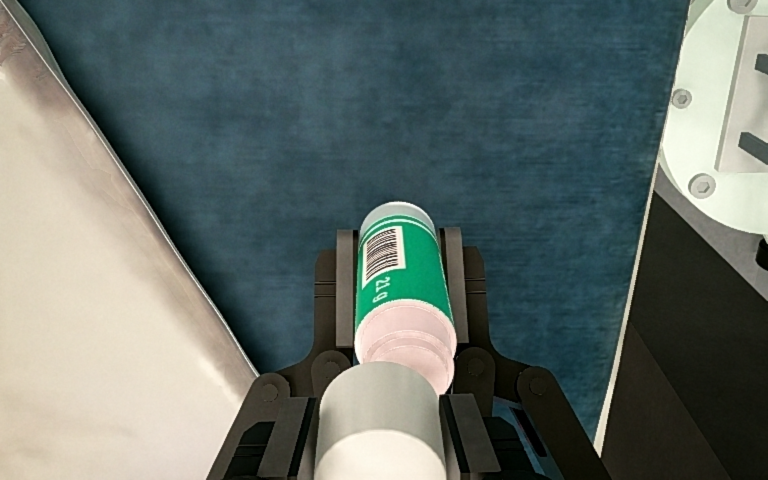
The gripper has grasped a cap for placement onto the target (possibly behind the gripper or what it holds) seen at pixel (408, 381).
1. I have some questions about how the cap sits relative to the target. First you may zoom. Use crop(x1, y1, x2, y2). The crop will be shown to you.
crop(260, 260, 480, 480)
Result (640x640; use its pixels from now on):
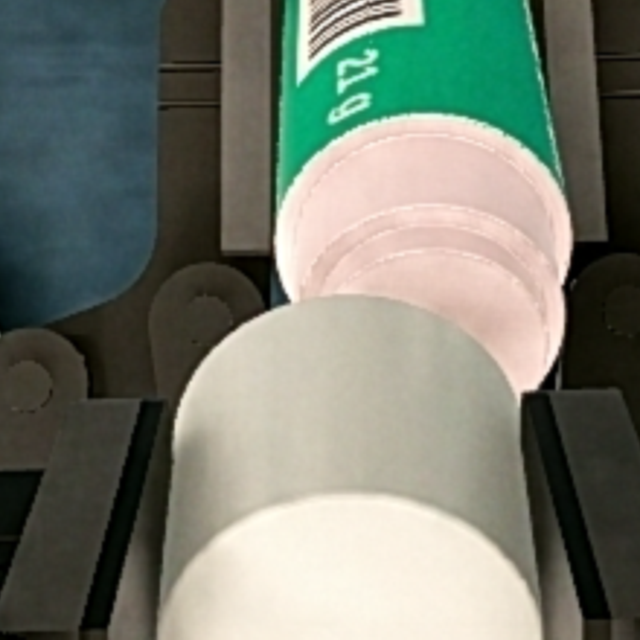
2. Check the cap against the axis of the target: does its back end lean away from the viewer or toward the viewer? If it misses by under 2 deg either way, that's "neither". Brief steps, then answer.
If it were straight, the cap would be seen about 37° from end-on
It's seen about 34° from end-on
Its back end leans 37 - 34 = 3° toward the viewer, so its leading end points away from the viewer
=> Toward
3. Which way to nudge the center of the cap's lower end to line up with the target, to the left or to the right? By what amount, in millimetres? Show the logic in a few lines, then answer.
Leading end at (349, 444), target at (431, 352)
Gap along the axis ≈ 12.8 mm
Pushed straight on, it lands at (346, 347)
Its miss has a component of 84.3 px to the left
Scale that way ≈ 12.43 px/mm
Offset = 84.3 / 12.43 = 6.8 mm
=> 6.8 mm right
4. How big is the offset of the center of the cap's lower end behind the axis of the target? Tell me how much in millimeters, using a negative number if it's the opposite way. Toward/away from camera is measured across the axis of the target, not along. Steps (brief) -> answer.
Leading end at (349, 444), target at (431, 352)
Gap along the axis ≈ 12.8 mm
Pushed straight on, it lands at (346, 347)
Its miss has a component of 9.4 px toward the viewer
Scale that way ≈ 10.46 px/mm
Offset = 9.4 / 10.46 = 0.9 mm
=> -0.9
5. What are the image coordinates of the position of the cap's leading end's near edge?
(339, 291)
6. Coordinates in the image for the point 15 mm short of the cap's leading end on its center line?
(350, 571)
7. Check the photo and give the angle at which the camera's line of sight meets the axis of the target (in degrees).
34
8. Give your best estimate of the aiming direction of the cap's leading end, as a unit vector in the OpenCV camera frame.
[-0.01, -0.37, 0.93]
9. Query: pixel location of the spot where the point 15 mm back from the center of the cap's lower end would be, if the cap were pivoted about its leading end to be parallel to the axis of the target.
(353, 577)
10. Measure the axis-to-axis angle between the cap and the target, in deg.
2
